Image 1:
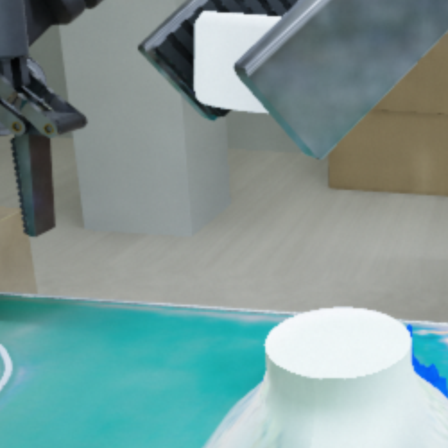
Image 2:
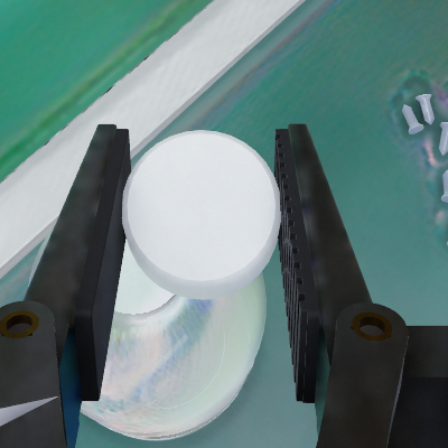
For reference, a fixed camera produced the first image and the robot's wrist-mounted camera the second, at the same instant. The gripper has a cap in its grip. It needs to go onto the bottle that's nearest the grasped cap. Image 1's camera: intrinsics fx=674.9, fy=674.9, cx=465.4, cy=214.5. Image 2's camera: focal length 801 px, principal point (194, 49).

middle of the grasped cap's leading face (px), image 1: (286, 102)
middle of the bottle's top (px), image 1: (339, 339)
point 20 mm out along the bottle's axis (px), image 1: (339, 250)
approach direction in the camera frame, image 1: [-0.06, 0.95, 0.31]
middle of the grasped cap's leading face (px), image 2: (202, 221)
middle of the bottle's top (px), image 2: (135, 260)
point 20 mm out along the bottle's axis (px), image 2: (126, 244)
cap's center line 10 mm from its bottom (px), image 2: (201, 211)
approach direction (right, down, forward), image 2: [0.04, 0.45, 0.89]
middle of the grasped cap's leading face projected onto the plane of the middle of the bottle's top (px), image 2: (207, 263)
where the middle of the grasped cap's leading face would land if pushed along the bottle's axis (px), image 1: (291, 303)
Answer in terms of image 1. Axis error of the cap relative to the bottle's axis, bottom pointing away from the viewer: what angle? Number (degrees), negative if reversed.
-2
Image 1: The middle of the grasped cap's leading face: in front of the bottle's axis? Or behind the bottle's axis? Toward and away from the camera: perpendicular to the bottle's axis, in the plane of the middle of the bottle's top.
behind
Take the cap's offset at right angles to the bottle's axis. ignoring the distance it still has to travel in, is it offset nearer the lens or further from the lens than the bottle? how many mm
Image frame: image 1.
further from the lens, 18.4 mm
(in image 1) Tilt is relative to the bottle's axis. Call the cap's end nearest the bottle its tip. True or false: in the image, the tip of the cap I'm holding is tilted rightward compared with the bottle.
False
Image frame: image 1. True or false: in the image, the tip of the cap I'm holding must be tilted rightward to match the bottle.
True
